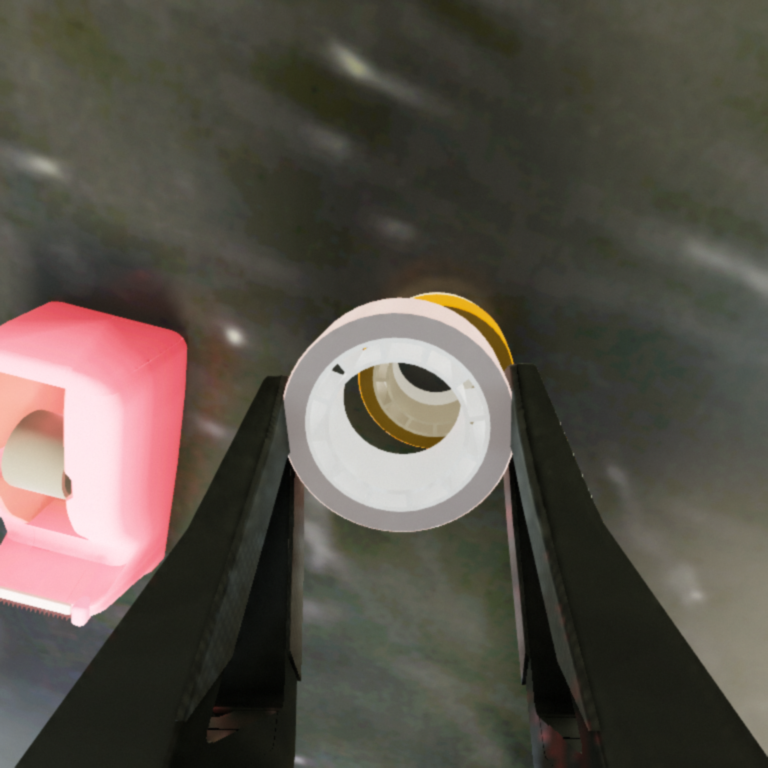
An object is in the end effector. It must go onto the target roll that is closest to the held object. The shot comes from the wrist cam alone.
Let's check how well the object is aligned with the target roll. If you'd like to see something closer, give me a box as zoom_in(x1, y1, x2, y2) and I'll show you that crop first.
zoom_in(170, 170, 550, 550)
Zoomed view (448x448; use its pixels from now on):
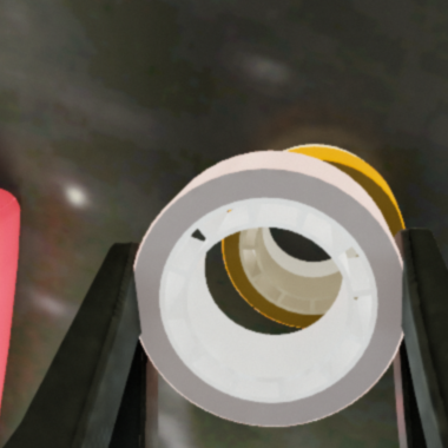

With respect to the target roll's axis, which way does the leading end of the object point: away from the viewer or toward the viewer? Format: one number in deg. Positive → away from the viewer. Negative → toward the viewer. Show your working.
If it were straight, the object would be seen about 23° from end-on
It's seen about 19° from end-on
Its rear end leans 23 - 19 = 4° toward the viewer, so its leading end points away from the viewer
Answer: 4

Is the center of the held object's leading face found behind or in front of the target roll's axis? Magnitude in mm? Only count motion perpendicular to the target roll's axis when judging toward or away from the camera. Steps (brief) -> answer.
Leading end at (273, 270), target roll at (313, 248)
Gap along the axis ≈ 31.6 mm
Pushed straight on, it lands at (281, 216)
Its miss has a component of 29.2 px toward the viewer
Scale that way ≈ 4.1 px/mm
Offset = 29.2 / 4.1 = 7.1 mm
Answer: in front, 7.1 mm

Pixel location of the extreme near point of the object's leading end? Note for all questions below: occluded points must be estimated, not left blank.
(281, 150)

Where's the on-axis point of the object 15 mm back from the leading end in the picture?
(267, 300)

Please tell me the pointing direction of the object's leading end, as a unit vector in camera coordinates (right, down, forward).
[0.09, -0.29, 0.95]

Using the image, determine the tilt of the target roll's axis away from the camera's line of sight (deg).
21 degrees
